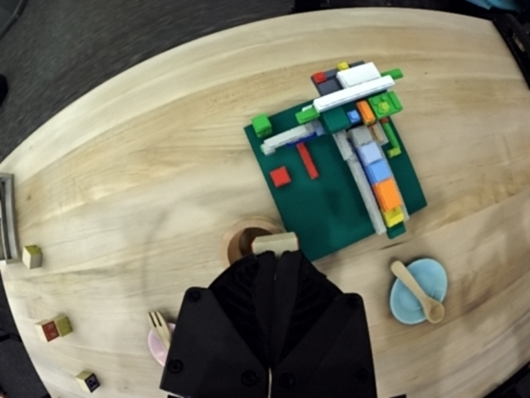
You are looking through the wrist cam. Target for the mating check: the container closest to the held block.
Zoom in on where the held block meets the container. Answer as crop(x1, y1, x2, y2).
crop(170, 160, 370, 360)
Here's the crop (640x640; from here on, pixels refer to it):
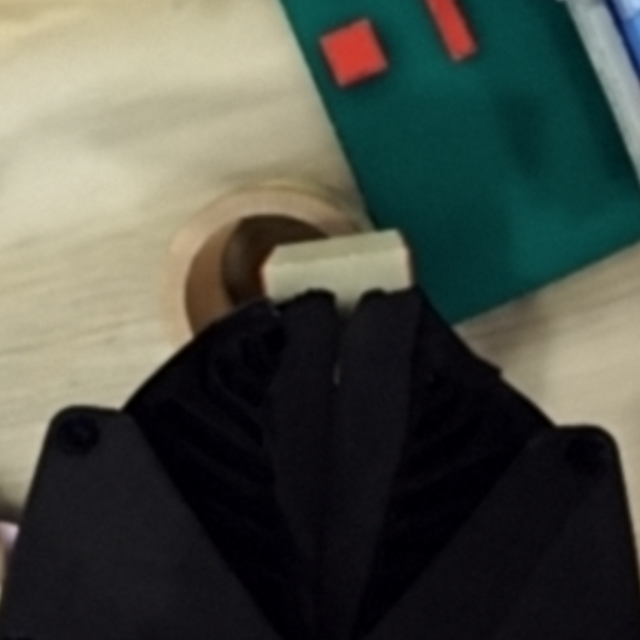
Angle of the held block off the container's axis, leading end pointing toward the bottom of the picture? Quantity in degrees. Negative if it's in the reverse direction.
-1.6
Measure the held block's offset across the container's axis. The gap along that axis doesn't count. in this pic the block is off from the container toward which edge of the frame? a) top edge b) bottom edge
a
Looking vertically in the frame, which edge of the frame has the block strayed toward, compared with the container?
The top edge
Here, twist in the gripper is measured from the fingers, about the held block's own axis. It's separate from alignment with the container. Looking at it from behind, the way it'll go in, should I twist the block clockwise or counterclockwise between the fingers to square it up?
clockwise
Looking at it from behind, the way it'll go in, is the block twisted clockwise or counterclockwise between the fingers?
counterclockwise
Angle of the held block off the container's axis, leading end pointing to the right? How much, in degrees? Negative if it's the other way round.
-2.2
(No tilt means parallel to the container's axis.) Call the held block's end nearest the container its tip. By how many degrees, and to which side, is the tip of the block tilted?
2.2° to the left
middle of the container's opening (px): [269, 301]
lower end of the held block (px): [344, 296]
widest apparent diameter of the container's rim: 175 px
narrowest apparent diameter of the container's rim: 168 px
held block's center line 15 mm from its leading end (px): [344, 311]
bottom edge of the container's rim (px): [270, 384]
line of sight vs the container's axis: 13.8°
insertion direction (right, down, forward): [0.09, 0.03, 1.00]
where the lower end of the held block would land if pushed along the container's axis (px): [346, 290]
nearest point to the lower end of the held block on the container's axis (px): [265, 307]
